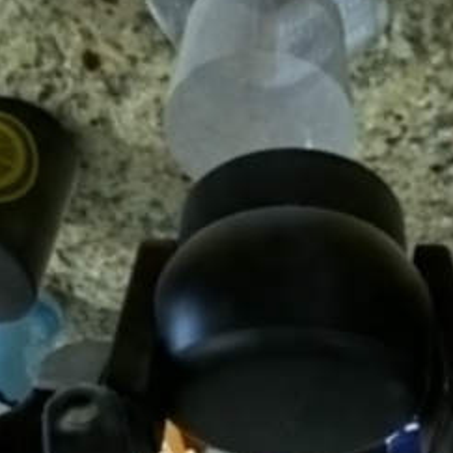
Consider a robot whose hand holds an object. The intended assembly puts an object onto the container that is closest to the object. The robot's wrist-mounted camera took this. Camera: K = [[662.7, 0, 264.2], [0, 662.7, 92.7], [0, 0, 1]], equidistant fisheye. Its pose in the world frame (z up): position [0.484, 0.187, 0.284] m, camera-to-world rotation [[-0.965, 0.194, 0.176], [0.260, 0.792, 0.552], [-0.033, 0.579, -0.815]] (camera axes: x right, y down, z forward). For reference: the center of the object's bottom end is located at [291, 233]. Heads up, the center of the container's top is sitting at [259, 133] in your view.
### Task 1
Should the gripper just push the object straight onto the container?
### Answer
Not yet. Move the object 7.4 mm to the left and 14.3 mm toward the viewer. Then slide it straight on.
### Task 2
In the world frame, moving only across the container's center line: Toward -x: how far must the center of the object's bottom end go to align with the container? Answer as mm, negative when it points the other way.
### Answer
-3.3
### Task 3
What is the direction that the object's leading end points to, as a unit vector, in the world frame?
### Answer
[0.00, 0.01, -1.00]
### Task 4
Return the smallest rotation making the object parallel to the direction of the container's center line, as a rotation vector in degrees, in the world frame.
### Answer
[-1, 0, 0]
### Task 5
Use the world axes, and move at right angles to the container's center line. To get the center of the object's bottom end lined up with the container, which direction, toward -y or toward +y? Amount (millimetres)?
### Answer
-y, 15.8 mm
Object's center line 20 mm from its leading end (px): [290, 309]
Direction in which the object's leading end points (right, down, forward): [0.04, -0.57, 0.82]
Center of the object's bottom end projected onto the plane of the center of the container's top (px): [291, 183]
